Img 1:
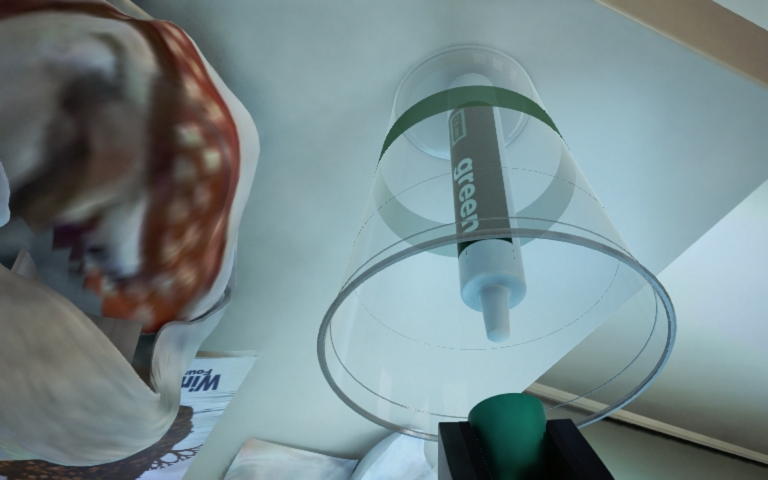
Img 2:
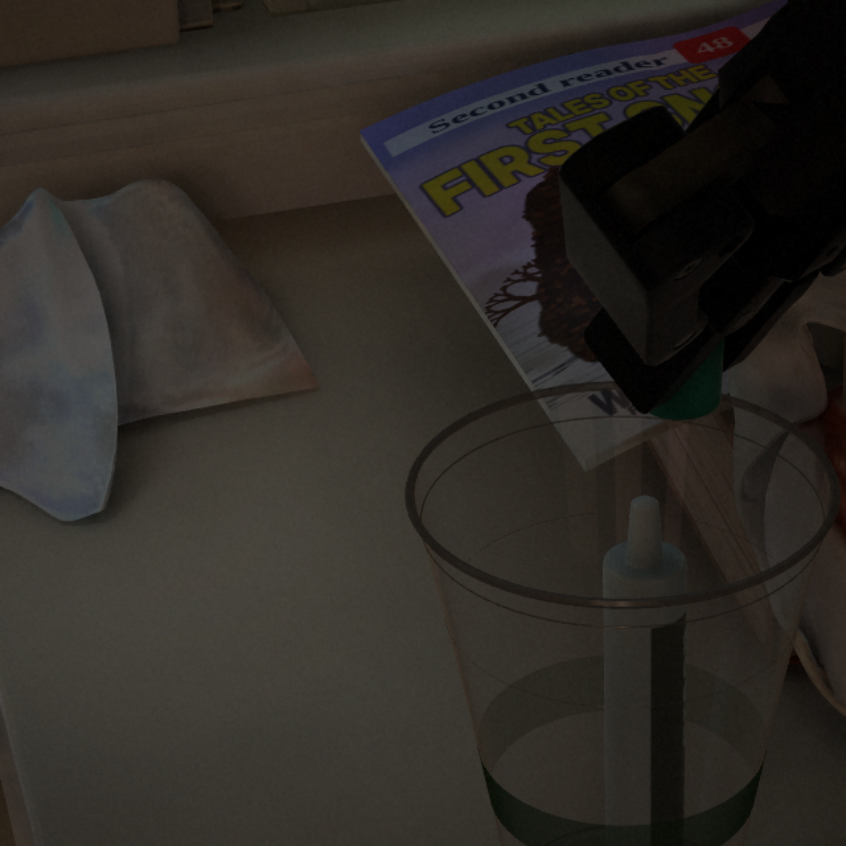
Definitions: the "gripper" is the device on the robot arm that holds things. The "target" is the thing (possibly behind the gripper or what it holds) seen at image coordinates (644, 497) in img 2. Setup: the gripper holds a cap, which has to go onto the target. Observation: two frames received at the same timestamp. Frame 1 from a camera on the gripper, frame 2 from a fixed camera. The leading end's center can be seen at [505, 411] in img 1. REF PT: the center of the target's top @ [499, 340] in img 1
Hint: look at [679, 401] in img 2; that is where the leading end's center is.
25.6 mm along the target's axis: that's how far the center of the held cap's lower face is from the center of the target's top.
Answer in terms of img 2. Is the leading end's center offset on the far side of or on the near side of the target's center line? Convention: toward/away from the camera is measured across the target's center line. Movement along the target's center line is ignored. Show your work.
Img 2: leading end at [679, 401], target at [644, 497]
Img 1: leading end at [505, 411], target at [499, 340]
Let g be the gap along the axis, d the offset away from img 2's camera, and s the offset to the right in img 2
s ≈ 7.2 mm
In img 2 it looks 20.0 mm out along the axis: 0.86 g + 0.52 d = 20.0
In img 1 it looks -0.7 mm across the axis (right is positive): -0.84 d - 0.54 s = -0.7
Solving: g = 25.6 mm, d = -3.8 mm
Answer: near side

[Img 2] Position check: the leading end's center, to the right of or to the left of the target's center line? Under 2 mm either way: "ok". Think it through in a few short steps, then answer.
Leading end at [679, 401], target at [644, 497]
Gap along the axis ≈ 25.6 mm
Pushed straight on, it lands at [678, 507]
Its miss has a component of 33.8 px right
Scale that way ≈ 4.73 px/mm
Offset = 33.8 / 4.73 = 7.1 mm
Answer: right

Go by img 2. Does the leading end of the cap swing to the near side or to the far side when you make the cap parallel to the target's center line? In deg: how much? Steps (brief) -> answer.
If it were straight, the cap would be seen about 61° from end-on
It's seen about 62° from end-on
Its tail end leans 62 - 61 = 1° to the far side, so its leading end points to the near side
Answer: far side, 1°
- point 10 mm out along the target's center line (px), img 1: [503, 372]
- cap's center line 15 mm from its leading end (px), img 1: [512, 474]
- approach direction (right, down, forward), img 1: [0.01, -0.71, 0.70]
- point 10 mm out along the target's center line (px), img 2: [645, 456]
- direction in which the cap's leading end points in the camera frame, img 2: [0.06, 0.88, 0.47]
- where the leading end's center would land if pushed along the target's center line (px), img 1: [494, 321]
